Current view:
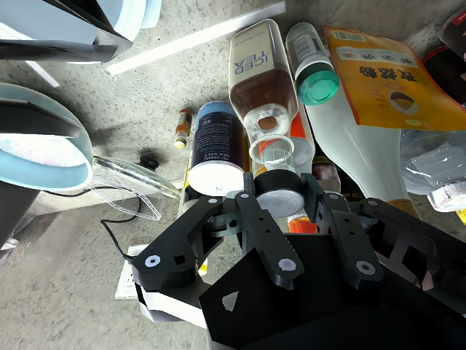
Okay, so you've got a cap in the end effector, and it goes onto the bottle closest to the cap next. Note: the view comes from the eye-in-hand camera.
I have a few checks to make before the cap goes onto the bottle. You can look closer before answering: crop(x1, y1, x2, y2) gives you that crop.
crop(230, 140, 330, 240)
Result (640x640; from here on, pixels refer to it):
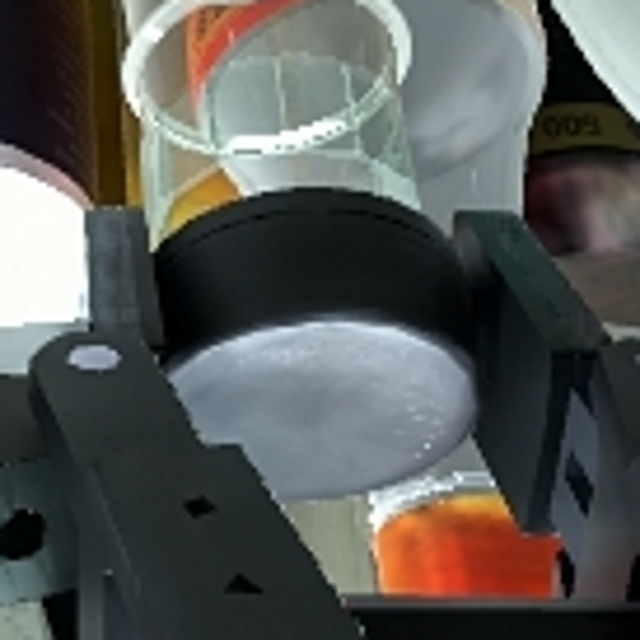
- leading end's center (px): (295, 296)
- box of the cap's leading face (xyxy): [132, 182, 462, 392]
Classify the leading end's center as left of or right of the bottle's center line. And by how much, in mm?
right, 0.4 mm
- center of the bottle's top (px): (283, 230)
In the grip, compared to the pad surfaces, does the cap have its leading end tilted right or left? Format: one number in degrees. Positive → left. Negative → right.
0
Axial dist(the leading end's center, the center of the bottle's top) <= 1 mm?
no
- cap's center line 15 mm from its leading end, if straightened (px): (309, 406)
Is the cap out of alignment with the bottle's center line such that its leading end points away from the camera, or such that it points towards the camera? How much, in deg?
away, 8°
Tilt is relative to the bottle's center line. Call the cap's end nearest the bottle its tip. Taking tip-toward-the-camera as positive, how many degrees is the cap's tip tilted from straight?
-8 degrees
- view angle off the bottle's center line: 56°
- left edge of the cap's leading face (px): (133, 316)
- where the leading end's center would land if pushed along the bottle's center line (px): (286, 229)
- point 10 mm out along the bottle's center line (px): (291, 297)
